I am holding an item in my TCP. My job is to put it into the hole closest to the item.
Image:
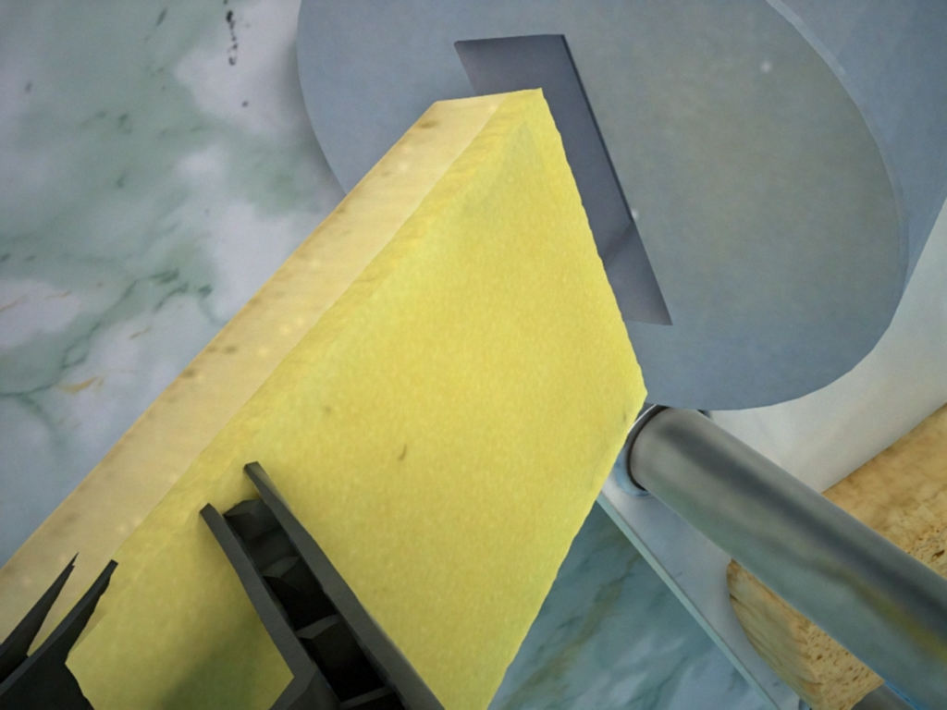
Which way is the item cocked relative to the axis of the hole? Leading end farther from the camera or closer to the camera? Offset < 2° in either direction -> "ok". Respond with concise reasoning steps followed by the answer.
If it were straight, the item would be seen about 54° from end-on
It's seen about 46° from end-on
Its tail end leans 54 - 46 = 8° closer to the camera, so its leading end points farther from the camera
=> farther

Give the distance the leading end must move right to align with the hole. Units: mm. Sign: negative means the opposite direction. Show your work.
Leading end at (550, 253), hole at (570, 192)
Gap along the axis ≈ 16.4 mm
Pushed straight in, it lands at (590, 195)
Its miss has a component of 18.1 px right
Scale that way ≈ 5.26 px/mm
Offset = 18.1 / 5.26 = 3.4 mm
=> -3.4

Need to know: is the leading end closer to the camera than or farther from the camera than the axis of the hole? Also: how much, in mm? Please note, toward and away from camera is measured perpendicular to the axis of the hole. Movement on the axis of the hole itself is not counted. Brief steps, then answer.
Leading end at (550, 253), hole at (570, 192)
Gap along the axis ≈ 16.4 mm
Pushed straight in, it lands at (590, 195)
Its miss has a component of 9.3 px closer to the camera
Scale that way ≈ 3.35 px/mm
Offset = 9.3 / 3.35 = 2.8 mm
=> closer, 2.8 mm

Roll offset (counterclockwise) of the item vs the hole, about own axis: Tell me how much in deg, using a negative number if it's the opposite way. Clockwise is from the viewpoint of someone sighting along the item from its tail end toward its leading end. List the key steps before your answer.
Across its leading end, its midline runs from (500, 253) to (602, 253)
Matched to the hole, that would run from (500, 252) to (603, 254)
So it's rolled about 1° counterclockwise
=> 1
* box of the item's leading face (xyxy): [436, 85, 649, 393]
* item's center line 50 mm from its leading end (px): (417, 447)
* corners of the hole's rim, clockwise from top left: (451, 39), (564, 33), (673, 326), (574, 313)
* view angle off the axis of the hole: 51°
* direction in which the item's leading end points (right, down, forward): [0.45, -0.65, 0.60]
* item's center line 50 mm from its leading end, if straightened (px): (407, 464)
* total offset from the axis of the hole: 4.4 mm
